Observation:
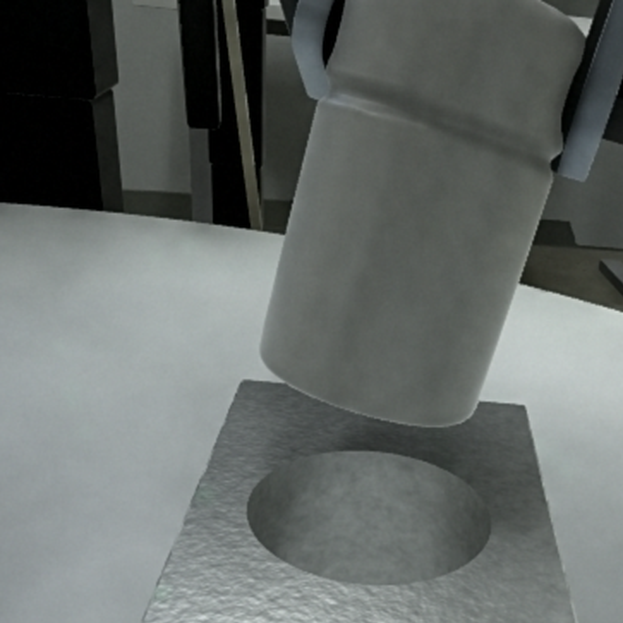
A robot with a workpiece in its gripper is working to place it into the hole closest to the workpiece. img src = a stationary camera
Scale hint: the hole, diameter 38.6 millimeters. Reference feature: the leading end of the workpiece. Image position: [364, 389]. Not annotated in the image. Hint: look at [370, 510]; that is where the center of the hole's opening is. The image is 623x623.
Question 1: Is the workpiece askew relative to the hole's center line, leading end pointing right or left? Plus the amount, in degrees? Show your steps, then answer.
Leading end at [364, 389]
50 mm back along its center line: [456, 70]
If it were straight, that would be at [389, 55]
The difference has a component of 69.6 px right
At about 7.06 px/mm, that's 69.6 / 7.06 = 9.9 mm
Its tail end leans asin(9.9 / 50) = 11° that way, so its leading end points left
So: left, 11°
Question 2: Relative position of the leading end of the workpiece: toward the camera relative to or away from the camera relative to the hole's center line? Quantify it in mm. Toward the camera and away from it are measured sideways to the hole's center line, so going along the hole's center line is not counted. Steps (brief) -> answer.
Leading end at [364, 389], hole at [370, 510]
Gap along the axis ≈ 13.3 mm
Pushed straight in, it lands at [359, 458]
Its miss has a component of 50.4 px away from the camera
Scale that way ≈ 3.1 px/mm
Offset = 50.4 / 3.1 = 16.3 mm
So: away, 16.3 mm
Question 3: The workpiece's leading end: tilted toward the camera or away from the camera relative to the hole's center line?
toward
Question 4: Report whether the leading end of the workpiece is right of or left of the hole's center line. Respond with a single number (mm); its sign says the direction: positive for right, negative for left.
-2.4
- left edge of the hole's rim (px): [247, 500]
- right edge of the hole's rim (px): [491, 519]
